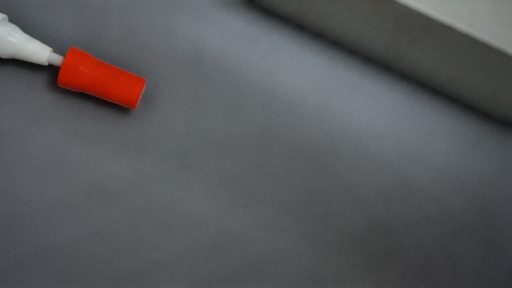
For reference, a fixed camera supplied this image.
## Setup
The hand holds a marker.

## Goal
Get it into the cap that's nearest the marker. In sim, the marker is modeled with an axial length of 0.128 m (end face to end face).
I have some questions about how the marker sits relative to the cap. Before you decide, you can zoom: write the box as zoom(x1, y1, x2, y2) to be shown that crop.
zoom(0, 20, 100, 120)
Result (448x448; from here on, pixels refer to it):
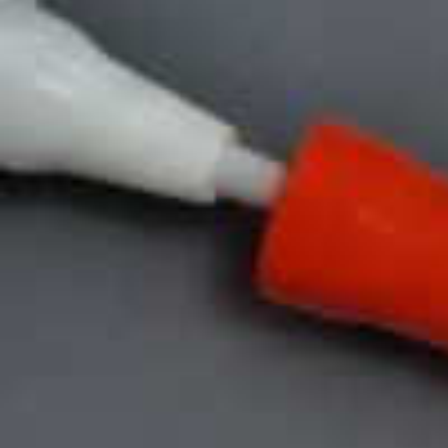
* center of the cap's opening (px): (294, 206)
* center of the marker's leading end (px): (286, 191)
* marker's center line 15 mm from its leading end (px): (98, 118)
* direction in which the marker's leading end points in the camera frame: [0.93, 0.36, 0.06]
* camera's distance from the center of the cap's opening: 29.1 cm
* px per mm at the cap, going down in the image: 13.2
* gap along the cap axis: 0.6 mm
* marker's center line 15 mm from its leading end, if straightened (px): (97, 120)
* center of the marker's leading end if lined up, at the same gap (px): (286, 203)
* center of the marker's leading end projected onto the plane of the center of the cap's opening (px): (294, 195)
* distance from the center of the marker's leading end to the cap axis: 1.9 mm
